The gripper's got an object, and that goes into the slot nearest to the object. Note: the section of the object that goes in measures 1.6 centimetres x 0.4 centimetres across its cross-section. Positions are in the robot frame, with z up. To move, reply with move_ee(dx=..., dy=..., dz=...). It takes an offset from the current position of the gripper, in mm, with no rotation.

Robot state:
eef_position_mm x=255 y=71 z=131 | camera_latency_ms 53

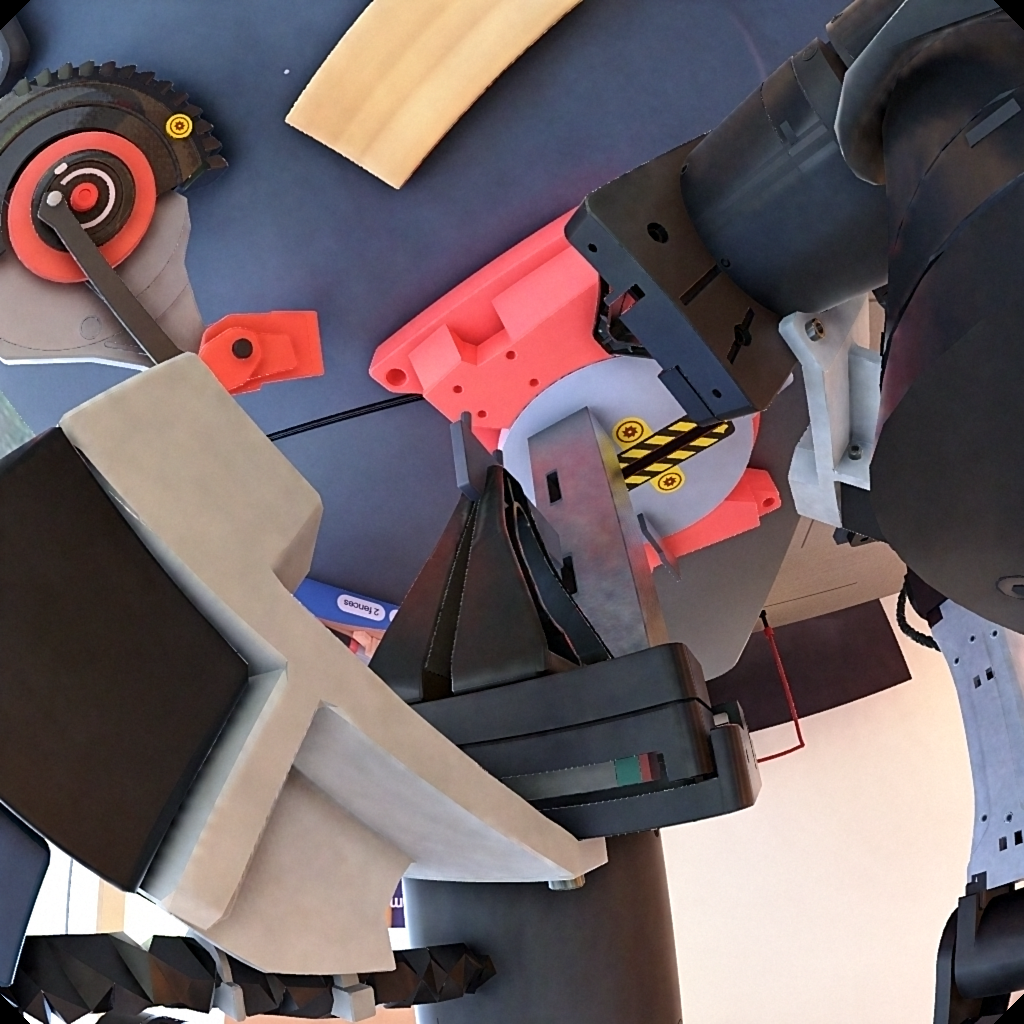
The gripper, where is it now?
x=255 y=71 z=131

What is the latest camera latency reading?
53 ms
